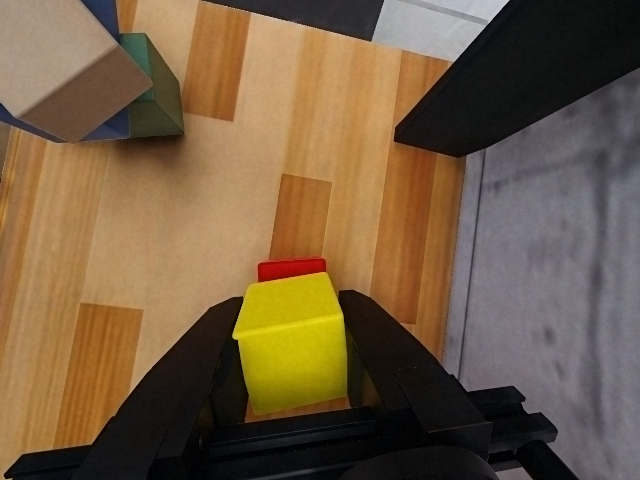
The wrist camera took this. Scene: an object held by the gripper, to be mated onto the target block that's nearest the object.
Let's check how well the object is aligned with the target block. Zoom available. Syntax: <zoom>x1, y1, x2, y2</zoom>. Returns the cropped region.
<zoom>160, 230, 360, 430</zoom>
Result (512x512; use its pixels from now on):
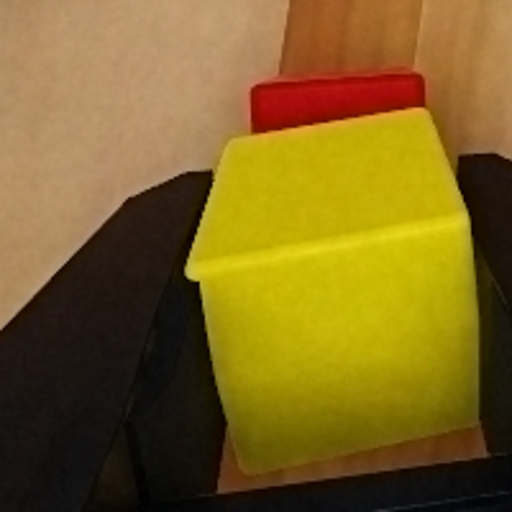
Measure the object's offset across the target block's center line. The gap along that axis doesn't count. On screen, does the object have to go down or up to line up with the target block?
Up
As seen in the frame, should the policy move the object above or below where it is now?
Above
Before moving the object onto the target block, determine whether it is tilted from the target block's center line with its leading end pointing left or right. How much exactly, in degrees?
Left, 2°
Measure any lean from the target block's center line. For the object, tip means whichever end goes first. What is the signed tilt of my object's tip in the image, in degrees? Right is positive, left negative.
-2°
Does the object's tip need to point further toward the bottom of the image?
Yes
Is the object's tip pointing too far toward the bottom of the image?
No
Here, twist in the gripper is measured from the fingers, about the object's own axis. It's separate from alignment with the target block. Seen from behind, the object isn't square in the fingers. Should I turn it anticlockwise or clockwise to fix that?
clockwise
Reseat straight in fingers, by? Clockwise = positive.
+6°
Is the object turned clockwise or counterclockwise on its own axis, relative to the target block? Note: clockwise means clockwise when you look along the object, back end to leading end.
Counterclockwise
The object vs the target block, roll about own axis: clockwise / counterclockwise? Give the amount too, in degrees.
Counterclockwise, 5°
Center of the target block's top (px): (343, 165)
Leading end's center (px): (343, 204)
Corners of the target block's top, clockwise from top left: (248, 85), (424, 72), (435, 244), (258, 262)
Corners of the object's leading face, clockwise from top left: (226, 136), (427, 102), (446, 263), (264, 299)
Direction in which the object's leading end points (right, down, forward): [-0.13, -0.28, 0.95]
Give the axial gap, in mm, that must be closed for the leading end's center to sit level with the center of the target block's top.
Unclear when looking along the axis: roughly 1 to 12 mm. A side view would settle it.
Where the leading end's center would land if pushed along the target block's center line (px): (343, 192)
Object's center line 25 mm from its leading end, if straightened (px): (340, 262)
